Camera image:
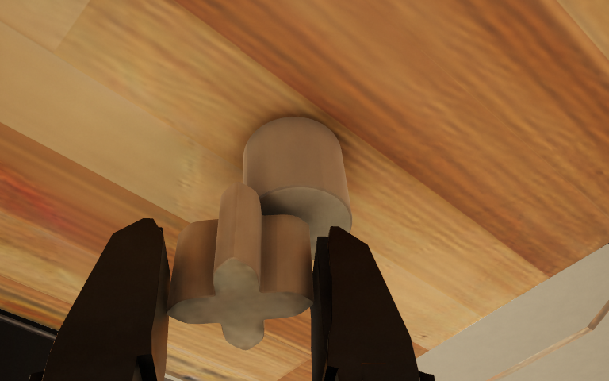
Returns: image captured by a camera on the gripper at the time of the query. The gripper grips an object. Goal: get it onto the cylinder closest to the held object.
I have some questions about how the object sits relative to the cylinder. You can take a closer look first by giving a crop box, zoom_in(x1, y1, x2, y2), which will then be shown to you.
zoom_in(90, 41, 430, 381)
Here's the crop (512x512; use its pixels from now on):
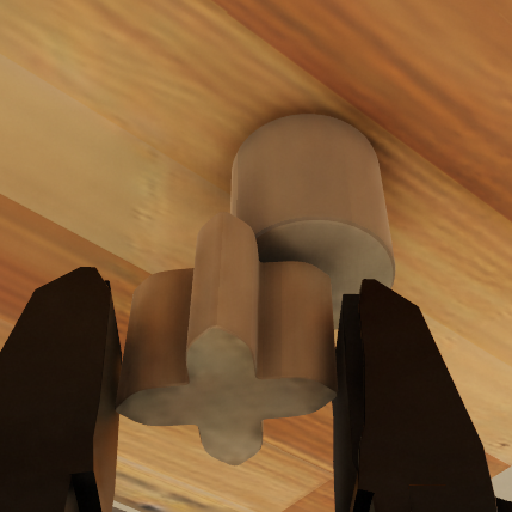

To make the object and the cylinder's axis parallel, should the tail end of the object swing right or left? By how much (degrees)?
right, 1.1°

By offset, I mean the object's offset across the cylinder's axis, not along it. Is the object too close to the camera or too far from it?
Too close

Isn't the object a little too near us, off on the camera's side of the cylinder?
Yes

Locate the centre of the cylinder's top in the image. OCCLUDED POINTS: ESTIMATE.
(313, 280)

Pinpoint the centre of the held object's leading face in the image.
(232, 285)

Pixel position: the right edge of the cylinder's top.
(396, 278)

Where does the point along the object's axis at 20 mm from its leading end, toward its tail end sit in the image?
(227, 379)

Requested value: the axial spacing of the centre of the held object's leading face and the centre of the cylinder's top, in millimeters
2.2 mm

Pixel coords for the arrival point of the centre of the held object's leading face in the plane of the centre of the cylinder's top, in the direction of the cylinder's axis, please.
(232, 275)
